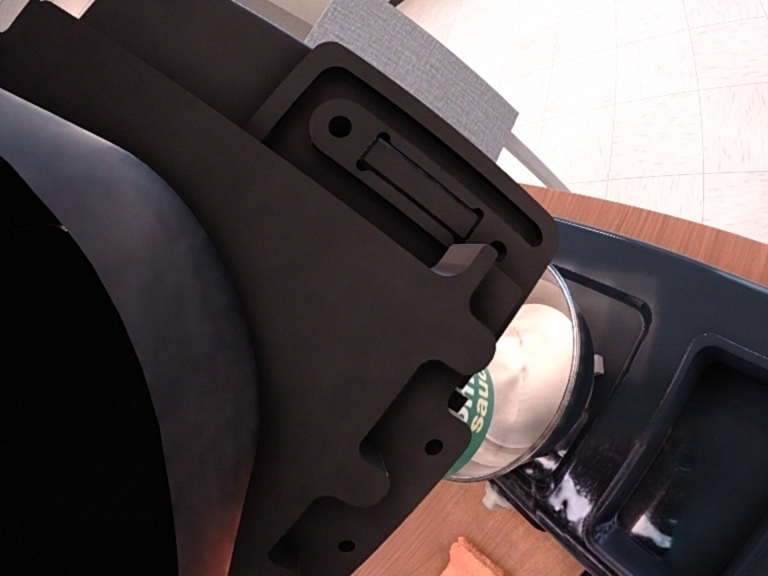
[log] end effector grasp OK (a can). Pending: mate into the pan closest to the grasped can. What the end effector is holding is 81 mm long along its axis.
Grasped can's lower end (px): (432, 413)
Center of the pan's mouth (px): (465, 356)
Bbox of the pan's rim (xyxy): [390, 247, 571, 475]
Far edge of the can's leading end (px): (388, 397)
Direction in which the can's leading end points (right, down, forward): [0.70, 0.50, 0.50]
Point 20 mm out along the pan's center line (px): (436, 346)
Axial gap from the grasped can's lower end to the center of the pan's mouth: 14.3 mm
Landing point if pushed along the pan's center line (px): (453, 417)
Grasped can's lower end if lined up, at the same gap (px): (445, 349)

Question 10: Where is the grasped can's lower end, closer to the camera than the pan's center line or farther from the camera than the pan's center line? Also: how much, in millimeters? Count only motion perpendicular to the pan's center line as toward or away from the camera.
2.5 mm closer

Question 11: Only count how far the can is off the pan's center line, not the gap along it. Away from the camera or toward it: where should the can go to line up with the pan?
Away from it

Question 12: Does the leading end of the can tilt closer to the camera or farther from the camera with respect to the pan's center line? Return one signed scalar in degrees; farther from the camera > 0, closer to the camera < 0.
1

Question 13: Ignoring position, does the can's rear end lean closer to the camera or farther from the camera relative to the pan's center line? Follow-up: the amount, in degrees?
1 deg closer
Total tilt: 11 deg
